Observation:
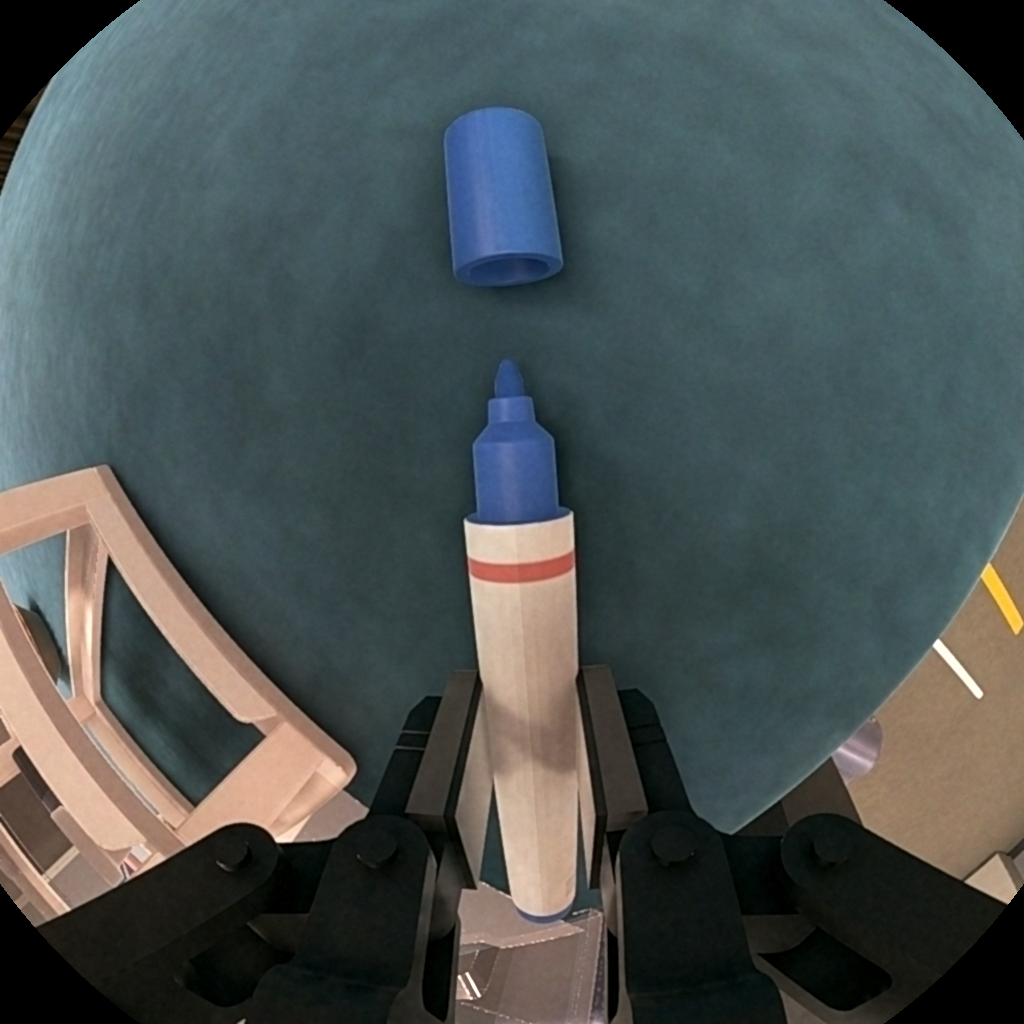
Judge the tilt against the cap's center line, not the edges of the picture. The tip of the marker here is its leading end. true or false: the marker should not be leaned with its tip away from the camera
true

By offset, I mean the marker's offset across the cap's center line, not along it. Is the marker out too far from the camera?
No

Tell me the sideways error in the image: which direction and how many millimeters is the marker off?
Left, 2 mm
